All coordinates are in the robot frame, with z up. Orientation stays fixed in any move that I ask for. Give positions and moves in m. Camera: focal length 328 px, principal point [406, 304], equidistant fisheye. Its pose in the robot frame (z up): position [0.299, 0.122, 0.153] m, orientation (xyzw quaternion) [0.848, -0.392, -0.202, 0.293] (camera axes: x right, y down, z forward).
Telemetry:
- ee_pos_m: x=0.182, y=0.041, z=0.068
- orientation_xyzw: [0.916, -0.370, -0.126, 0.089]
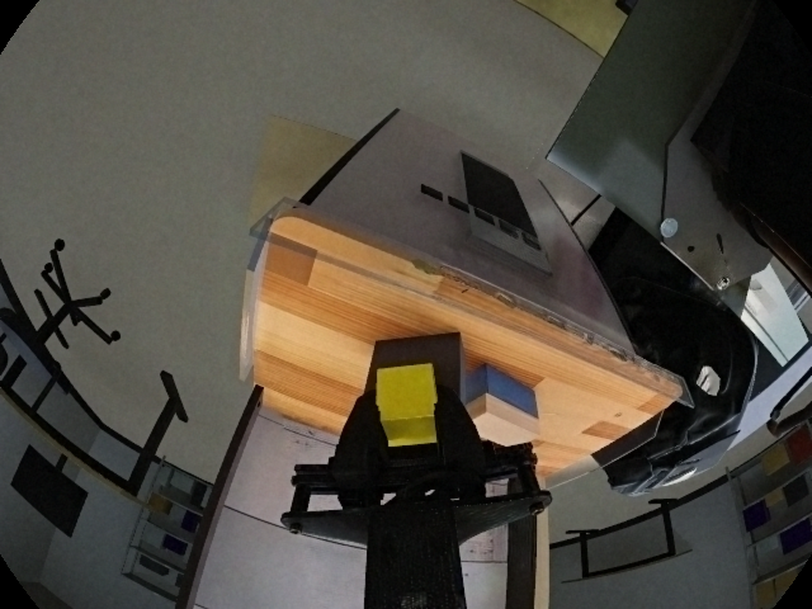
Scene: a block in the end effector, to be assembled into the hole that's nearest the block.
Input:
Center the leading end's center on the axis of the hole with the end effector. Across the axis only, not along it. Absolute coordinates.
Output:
x=0.176, y=0.045, z=0.073
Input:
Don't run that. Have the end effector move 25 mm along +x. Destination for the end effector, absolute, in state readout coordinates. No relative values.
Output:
x=0.207, y=0.041, z=0.068
